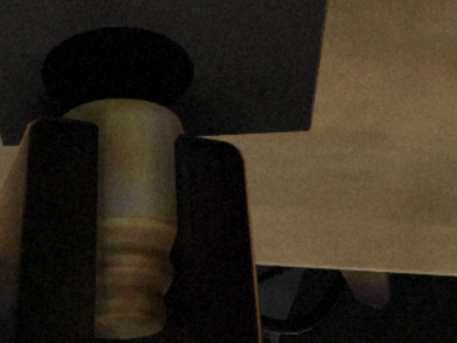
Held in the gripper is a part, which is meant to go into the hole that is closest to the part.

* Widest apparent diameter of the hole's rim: 153 px
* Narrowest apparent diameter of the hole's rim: 91 px
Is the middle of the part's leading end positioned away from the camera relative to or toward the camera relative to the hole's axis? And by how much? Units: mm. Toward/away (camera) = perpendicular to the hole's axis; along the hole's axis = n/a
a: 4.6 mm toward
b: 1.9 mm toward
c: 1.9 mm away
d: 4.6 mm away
d
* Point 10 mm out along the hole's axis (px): (118, 158)
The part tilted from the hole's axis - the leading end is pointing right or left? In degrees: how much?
0.8 deg right
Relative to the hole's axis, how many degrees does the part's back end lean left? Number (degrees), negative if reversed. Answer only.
0.8
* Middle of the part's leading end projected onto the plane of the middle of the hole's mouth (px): (119, 99)
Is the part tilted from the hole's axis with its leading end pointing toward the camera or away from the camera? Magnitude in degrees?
7.9 deg toward
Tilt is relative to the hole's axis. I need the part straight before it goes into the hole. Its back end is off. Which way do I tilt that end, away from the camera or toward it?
Toward the camera.
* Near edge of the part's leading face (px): (119, 95)
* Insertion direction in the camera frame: [-0.04, -0.71, 0.70]
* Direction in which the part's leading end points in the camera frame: [-0.02, -0.80, 0.60]
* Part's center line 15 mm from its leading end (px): (119, 266)
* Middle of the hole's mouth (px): (117, 74)
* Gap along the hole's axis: 3.1 mm
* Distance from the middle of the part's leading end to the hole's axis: 4.6 mm
